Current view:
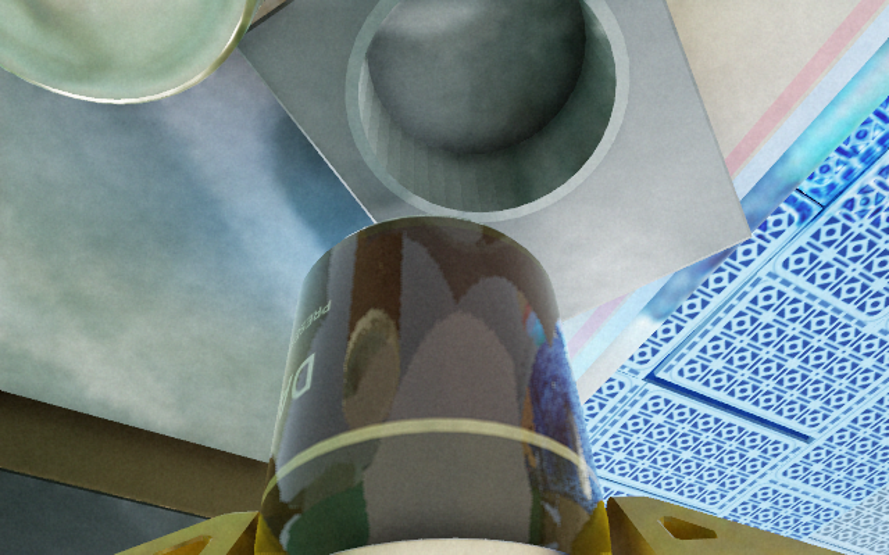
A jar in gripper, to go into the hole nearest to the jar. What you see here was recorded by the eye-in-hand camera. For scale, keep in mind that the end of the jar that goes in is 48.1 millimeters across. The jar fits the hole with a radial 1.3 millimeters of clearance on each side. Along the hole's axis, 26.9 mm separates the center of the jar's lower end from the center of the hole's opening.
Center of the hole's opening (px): (487, 102)
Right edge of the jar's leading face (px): (545, 292)
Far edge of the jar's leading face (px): (439, 378)
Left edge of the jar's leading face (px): (309, 316)
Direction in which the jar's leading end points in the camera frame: [-0.04, -0.68, 0.73]
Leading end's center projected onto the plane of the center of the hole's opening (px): (424, 228)
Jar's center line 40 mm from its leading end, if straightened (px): (431, 482)
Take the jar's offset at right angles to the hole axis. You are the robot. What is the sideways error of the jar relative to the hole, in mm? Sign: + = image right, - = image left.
-16 mm
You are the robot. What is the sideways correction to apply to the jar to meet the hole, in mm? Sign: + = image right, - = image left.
+16 mm
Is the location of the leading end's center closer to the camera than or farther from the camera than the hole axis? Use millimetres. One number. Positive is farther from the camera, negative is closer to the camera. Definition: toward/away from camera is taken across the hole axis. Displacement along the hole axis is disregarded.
28
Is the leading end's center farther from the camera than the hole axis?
Yes
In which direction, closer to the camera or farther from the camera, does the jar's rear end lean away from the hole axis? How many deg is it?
Farther, 6 deg
